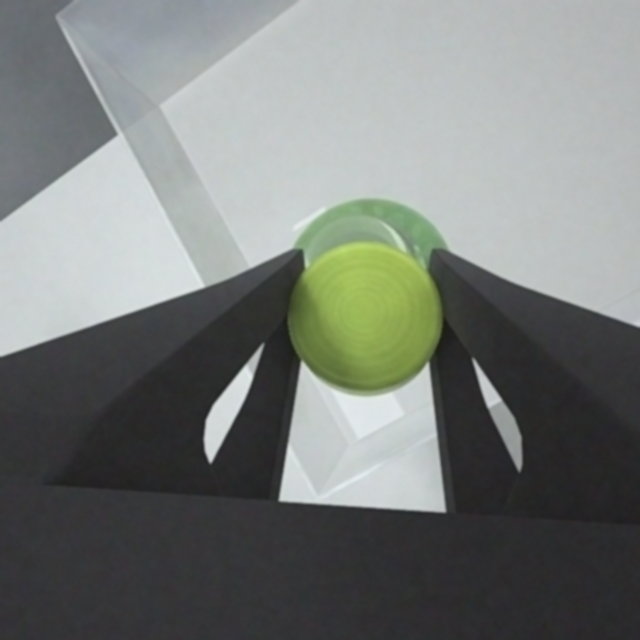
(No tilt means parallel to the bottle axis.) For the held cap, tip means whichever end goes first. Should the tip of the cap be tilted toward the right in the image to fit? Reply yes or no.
yes
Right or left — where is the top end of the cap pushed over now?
It is pushed over to the right.
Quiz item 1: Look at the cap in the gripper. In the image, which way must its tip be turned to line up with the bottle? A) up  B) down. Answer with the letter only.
A
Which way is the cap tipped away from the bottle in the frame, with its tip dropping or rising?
dropping
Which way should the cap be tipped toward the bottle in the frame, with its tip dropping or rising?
rising
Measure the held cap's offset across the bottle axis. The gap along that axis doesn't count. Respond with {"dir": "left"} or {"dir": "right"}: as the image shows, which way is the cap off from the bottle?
{"dir": "right"}
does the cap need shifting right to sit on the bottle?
no
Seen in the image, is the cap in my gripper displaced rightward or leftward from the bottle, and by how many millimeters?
Rightward, 5.7 mm
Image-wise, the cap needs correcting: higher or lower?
Higher
